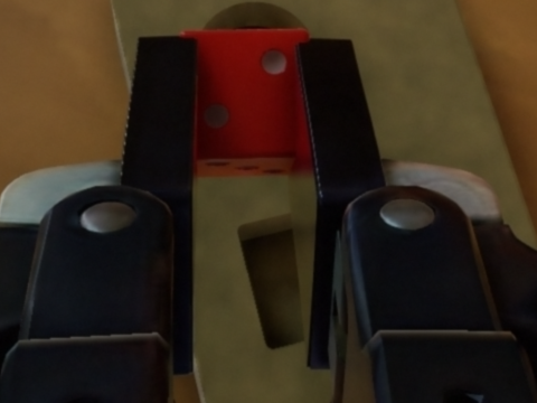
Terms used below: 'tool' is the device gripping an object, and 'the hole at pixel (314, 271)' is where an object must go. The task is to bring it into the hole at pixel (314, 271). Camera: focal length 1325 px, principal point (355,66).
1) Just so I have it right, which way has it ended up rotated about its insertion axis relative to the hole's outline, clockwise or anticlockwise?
Clockwise
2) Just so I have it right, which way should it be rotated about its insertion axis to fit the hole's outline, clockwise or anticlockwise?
Anticlockwise
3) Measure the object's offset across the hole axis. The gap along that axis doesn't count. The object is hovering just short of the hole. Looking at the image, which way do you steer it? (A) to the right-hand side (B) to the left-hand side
A
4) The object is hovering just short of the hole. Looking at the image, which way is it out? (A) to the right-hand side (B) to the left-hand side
B
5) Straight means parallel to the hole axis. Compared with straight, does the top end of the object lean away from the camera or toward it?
toward
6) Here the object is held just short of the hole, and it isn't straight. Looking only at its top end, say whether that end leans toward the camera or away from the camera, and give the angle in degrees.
Toward the camera, 10°
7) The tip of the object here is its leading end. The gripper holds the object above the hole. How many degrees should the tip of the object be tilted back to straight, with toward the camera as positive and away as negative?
+10°
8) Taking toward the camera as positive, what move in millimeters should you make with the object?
10.3 mm
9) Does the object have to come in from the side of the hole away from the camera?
Yes
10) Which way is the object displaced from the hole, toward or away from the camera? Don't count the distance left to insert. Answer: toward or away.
away
